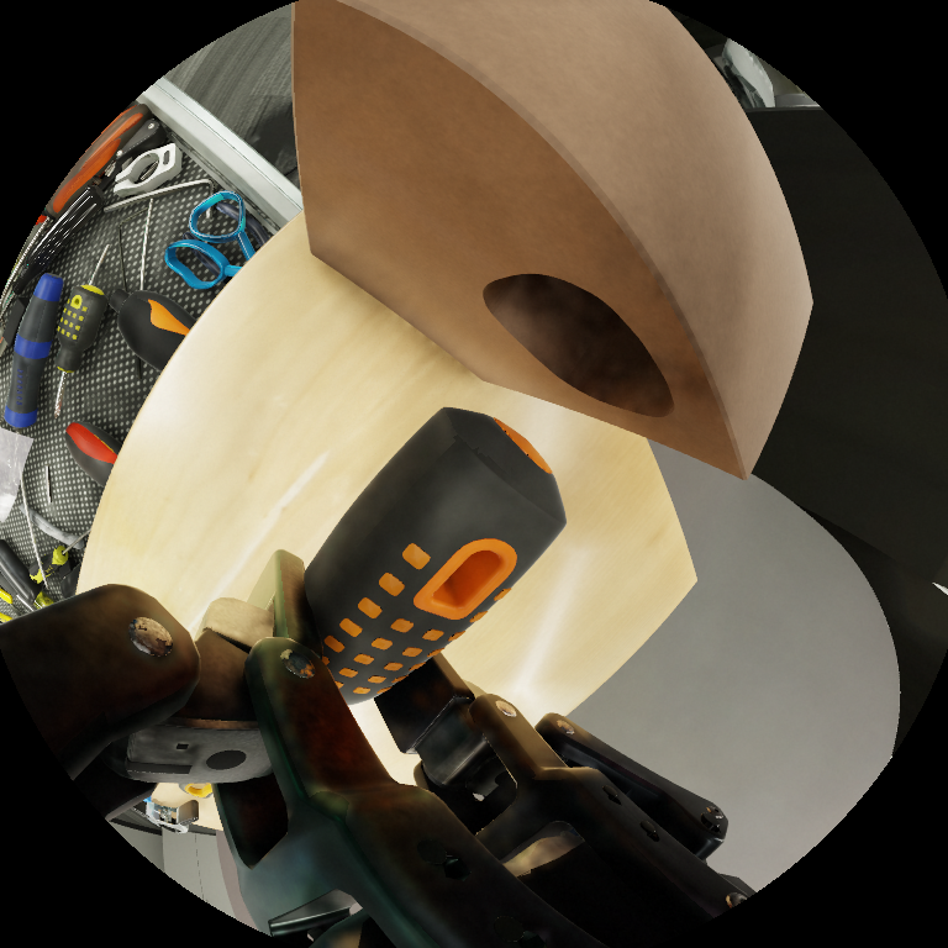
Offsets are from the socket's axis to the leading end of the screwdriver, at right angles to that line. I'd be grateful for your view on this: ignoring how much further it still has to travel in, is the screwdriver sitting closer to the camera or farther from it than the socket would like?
farther

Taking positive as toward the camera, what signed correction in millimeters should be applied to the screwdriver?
+3.6 mm

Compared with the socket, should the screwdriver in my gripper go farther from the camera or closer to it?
It should go closer to the camera.

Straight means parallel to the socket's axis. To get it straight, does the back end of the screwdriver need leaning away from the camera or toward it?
Toward the camera

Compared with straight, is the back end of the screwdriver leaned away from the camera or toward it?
Away from the camera

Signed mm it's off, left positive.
-2.1 mm

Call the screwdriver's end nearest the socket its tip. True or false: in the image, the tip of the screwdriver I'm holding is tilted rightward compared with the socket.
True

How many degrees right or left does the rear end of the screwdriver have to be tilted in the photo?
7° right.

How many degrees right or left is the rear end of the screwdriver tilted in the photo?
7° left.
